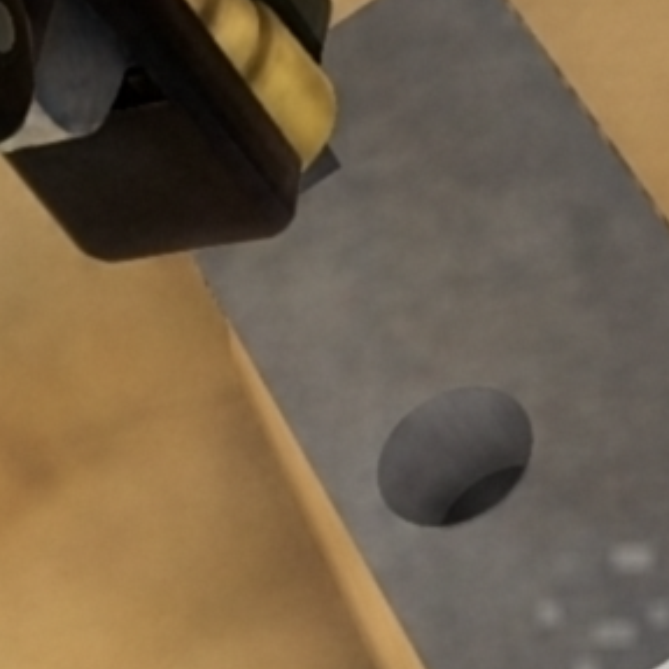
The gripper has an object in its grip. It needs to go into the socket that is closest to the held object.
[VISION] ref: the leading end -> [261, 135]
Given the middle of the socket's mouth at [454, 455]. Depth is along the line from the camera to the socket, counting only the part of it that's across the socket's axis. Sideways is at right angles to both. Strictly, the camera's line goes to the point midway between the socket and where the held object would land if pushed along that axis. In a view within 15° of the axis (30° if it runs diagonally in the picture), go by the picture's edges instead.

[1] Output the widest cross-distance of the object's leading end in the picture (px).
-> 174

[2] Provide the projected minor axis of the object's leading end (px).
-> 114

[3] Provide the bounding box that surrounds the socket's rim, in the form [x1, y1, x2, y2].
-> [377, 386, 532, 526]

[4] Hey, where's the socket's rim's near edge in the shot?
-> [492, 508]

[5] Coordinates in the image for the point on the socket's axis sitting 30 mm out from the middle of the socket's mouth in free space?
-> [326, 281]

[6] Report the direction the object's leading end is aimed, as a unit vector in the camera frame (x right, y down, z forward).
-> [0.49, 0.55, 0.67]

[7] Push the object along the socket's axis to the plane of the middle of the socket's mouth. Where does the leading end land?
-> [462, 415]

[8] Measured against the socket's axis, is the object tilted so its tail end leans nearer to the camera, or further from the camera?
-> further

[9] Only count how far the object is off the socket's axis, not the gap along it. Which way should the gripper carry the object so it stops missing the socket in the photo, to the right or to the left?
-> It should carry it to the left.

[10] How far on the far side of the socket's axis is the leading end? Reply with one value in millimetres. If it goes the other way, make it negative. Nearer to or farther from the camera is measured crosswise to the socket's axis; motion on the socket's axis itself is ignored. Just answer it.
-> +3.6
